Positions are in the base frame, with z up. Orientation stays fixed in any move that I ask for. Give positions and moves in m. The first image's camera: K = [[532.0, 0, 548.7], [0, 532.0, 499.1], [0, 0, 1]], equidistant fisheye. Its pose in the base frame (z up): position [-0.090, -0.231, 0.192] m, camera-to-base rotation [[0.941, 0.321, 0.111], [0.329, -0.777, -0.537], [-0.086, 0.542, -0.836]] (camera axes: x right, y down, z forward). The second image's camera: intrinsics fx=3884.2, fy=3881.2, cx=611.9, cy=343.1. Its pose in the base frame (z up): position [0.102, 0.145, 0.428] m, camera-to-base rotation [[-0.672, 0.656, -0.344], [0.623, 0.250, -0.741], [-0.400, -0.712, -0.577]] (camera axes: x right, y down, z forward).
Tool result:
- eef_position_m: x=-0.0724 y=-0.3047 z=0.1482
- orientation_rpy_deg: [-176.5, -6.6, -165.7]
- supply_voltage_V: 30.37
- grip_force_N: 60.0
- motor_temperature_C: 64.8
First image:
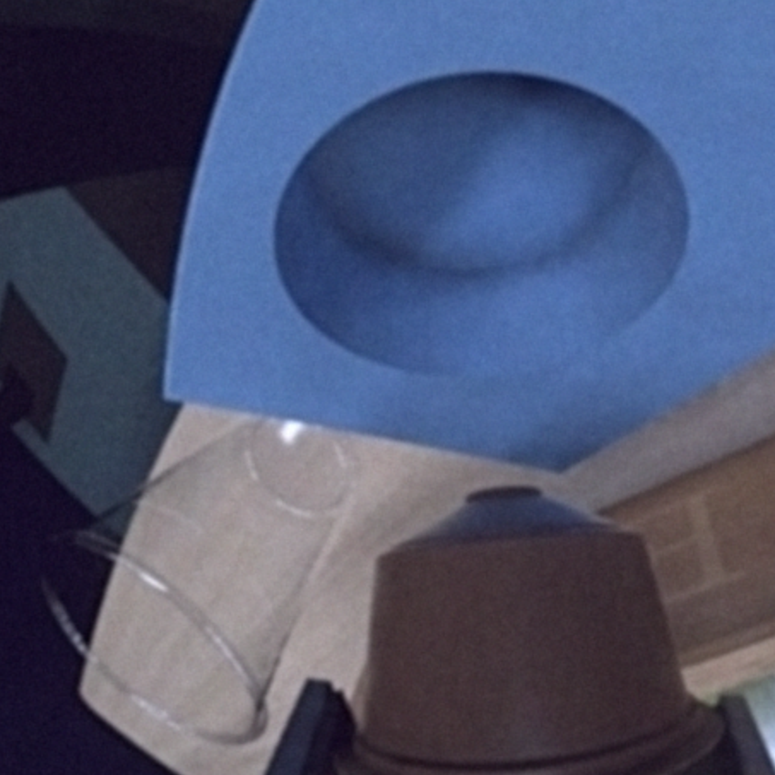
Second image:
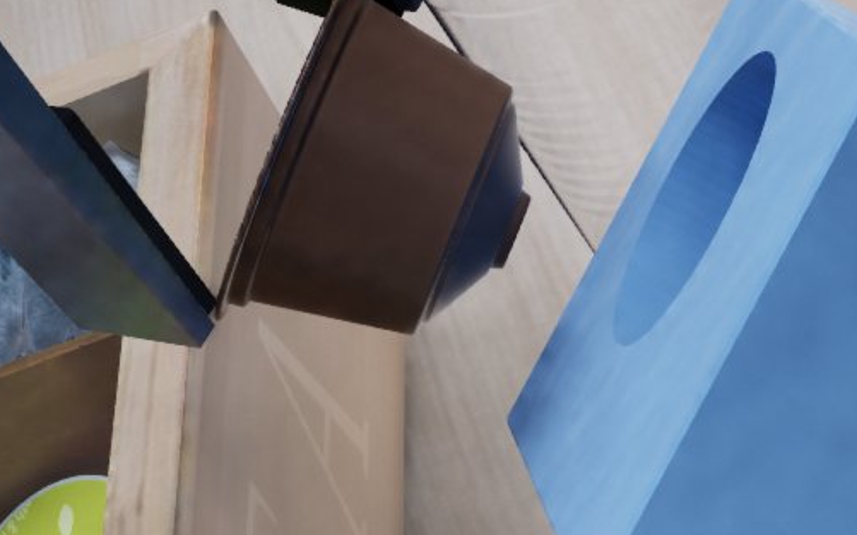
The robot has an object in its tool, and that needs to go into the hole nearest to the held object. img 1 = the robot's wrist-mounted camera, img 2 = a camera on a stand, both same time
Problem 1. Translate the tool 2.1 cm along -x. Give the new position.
x=-0.0934 y=-0.3047 z=0.1482
